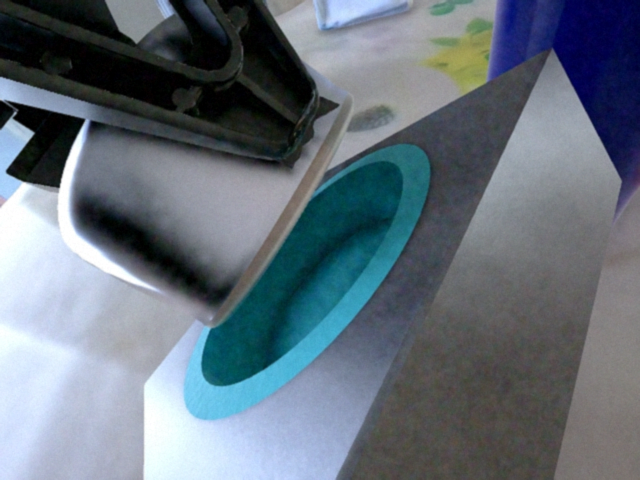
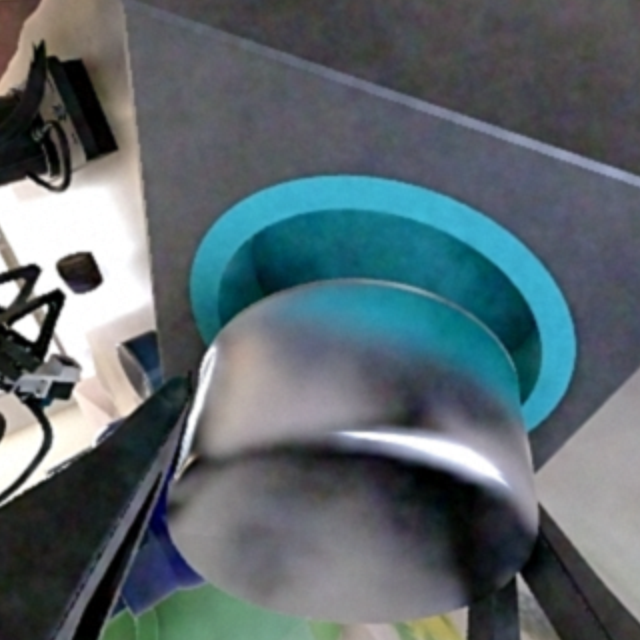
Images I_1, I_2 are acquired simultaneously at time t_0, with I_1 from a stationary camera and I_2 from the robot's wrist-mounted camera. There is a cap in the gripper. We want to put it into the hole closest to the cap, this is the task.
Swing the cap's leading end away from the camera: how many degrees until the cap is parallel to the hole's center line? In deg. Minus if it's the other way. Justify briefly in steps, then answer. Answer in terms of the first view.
If it were straight, the cap would be seen about 79° from end-on
It's seen about 85° from end-on
Its back end leans 85 - 79 = 6° farther from the camera, so its leading end points closer to the camera
Answer: +6
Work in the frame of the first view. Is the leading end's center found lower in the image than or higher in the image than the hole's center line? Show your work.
Leading end at x=283, y=213, hole at x=292, y=256
Gap along the axis ≈ 9.5 mm
Pushed straight in, it lands at x=306, y=235
Its miss has a component of 25.1 px up in the image
Scale that way ≈ 3.5 px/mm
Offset = 25.1 / 3.5 = 7.2 mm
Answer: higher
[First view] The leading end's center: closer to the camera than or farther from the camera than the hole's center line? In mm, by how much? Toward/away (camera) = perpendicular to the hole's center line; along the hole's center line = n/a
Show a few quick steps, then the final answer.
The first view: leading end at x=283, y=213, hole at x=292, y=256
The second view: leading end at x=359, y=405, hole at x=372, y=352
Let g be the gap along the axis, d the offset away from the first view's camera, and s the offset downward in the first view
s ≈ -7.2 mm
In the first view it looks 10.1 mm out along the axis: 0.95 g + 0.3 d + 0.01 s = 10.1
In the second view it looks 0.6 mm across the axis (right is positive): 0.93 d + 0.38 s = 0.6
Solving: g = 9.6 mm, d = 3.6 mm
Answer: farther, 3.6 mm
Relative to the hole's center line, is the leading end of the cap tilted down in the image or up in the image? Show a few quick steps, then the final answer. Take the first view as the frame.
Leading end at x=283, y=213
30 mm back along its center line: x=183, y=152
If it were straight, that would be at x=195, y=132
The difference has a component of 23.2 px down in the image
At about 3.93 px/mm, that's 23.2 / 3.93 = 5.9 mm
Its back end leans asin(5.9 / 30) = 11° that way, so its leading end points up in the image
Answer: up
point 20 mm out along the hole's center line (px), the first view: x=237, y=207
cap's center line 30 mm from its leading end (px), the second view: x=352, y=520
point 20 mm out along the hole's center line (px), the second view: x=351, y=422
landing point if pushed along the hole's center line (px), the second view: x=368, y=374
